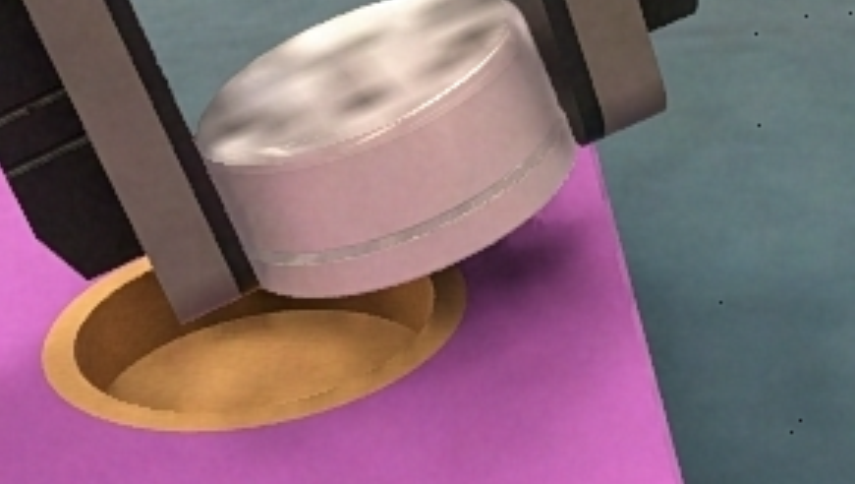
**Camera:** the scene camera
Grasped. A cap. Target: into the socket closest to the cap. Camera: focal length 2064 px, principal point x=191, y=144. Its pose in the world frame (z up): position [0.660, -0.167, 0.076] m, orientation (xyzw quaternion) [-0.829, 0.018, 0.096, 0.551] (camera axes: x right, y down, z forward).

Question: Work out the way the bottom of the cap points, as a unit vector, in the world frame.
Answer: [0.21, 0.01, -0.98]
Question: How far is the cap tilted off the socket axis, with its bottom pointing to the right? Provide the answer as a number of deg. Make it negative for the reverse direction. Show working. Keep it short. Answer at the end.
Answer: Bottom at x=407, y=200
10 mm back along its center line: x=362, y=90
If it were straight, that would be at x=389, y=83
The difference has a component of 27.8 px to the left
At about 13.06 px/mm, that's 27.8 / 13.06 = 2.1 mm
Its top leans asin(2.1 / 10) = 12° that way, so its bottom points to the right
Answer: 12
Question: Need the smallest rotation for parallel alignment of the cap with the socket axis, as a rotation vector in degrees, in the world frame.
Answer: [0, 12, 0]
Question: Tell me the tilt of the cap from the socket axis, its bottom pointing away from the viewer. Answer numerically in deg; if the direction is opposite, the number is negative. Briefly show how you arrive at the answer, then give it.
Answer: If it were straight, the cap would be seen about 65° from end-on
It's seen about 66° from end-on
Its top leans 66 - 65 = 1° away from the viewer, so its bottom points toward the viewer
Answer: -1
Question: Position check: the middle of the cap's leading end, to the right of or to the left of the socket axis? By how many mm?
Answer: right, 13.6 mm
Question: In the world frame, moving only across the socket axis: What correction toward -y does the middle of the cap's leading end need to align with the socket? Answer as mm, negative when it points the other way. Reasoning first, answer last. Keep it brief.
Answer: Move to the right ≈ -13.6 mm, along [1.00, 0.09, 0.00]
Move away from the viewer ≈ -0.3 mm, along [-0.09, 1.00, 0.00]
y: -13.6 × 0.09 + -0.3 × 1.0 = -1.5 mm
Answer: 1.5
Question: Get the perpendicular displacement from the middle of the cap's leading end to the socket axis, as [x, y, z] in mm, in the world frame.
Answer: [-13.6, -1.5, 0.0]
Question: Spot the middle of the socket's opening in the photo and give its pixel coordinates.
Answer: x=252, y=317
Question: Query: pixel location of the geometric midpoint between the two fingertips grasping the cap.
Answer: x=366, y=103
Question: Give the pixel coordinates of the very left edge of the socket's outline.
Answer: x=73, y=347
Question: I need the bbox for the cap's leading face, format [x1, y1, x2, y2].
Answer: [244, 111, 577, 300]
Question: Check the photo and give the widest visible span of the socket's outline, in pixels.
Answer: 365 px
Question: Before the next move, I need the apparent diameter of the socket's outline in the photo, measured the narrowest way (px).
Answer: 167 px
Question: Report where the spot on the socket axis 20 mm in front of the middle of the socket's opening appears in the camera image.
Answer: x=209, y=87
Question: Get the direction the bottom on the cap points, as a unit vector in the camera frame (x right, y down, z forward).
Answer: [0.38, 0.86, 0.34]
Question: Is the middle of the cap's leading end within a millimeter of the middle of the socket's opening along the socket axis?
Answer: no
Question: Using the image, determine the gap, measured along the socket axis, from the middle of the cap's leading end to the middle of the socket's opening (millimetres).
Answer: 7.7 mm
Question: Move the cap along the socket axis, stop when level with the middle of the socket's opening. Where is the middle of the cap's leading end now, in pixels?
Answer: x=420, y=287
